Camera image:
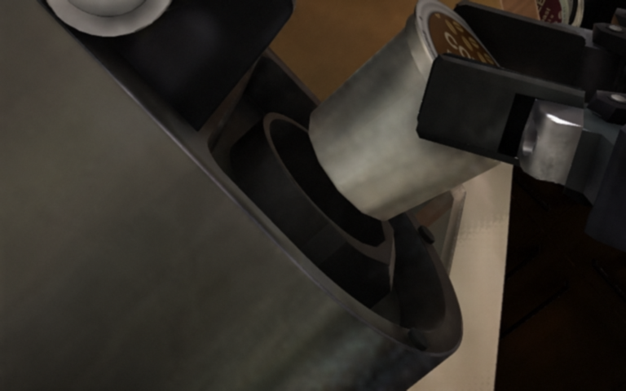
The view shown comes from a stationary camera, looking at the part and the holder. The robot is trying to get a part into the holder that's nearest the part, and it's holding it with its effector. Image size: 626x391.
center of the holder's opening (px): [327, 183]
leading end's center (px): [351, 165]
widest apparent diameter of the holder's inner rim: 163 px
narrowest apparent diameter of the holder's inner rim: 47 px
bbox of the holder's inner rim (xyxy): [269, 119, 382, 248]
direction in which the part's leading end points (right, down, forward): [-0.74, 0.52, 0.42]
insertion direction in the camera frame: [-0.72, 0.62, 0.30]
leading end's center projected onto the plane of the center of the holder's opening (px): [331, 183]
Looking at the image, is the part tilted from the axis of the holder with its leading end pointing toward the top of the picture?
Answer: yes
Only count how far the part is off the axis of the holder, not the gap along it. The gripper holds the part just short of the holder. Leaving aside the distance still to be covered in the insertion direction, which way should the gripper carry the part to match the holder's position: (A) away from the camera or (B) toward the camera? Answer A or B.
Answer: B
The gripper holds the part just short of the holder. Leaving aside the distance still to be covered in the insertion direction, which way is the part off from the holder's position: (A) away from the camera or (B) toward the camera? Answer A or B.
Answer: A
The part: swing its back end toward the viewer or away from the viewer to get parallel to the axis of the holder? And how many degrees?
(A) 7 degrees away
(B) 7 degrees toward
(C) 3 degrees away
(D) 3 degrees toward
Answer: A
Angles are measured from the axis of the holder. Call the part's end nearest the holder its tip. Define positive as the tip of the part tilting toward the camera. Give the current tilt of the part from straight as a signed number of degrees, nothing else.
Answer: -7
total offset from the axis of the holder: 0.003 m
